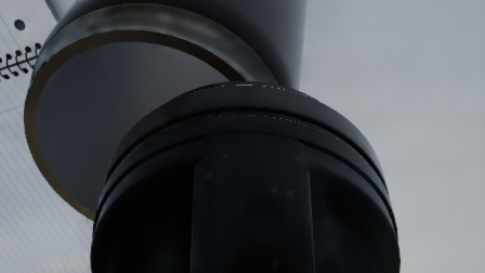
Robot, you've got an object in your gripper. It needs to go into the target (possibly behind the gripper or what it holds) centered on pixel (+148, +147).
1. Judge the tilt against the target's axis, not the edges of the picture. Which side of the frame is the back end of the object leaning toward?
Right
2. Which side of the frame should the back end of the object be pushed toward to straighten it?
Left
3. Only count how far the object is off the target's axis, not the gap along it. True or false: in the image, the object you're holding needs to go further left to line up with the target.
True
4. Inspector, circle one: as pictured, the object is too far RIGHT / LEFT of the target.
Right
